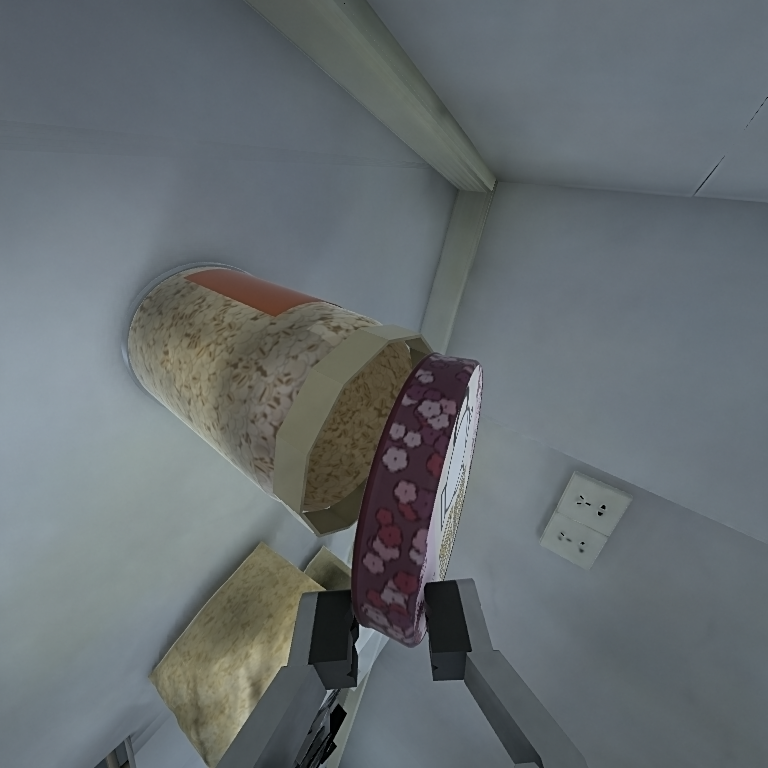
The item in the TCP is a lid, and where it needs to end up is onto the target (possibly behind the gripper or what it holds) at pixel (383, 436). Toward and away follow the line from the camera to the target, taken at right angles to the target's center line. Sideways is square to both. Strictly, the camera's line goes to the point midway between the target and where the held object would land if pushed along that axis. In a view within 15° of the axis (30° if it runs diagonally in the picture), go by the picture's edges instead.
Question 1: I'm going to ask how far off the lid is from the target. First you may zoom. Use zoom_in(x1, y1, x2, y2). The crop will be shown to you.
zoom_in(230, 280, 680, 730)
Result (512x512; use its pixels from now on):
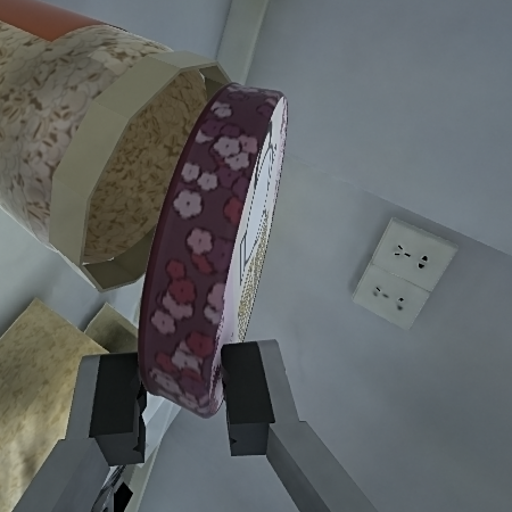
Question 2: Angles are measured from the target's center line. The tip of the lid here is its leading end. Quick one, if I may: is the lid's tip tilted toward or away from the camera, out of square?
Toward
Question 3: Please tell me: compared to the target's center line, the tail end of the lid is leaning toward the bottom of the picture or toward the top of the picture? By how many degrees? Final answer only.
14° up
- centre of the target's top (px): (174, 178)
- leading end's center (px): (207, 223)
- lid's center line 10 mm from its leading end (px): (234, 232)
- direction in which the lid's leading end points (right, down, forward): [-0.91, -0.18, 0.38]
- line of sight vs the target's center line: 67°
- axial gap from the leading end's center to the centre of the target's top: 20 mm
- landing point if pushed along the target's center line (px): (164, 197)
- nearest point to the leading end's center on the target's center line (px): (218, 203)
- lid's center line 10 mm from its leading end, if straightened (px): (232, 238)
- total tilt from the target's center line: 14°
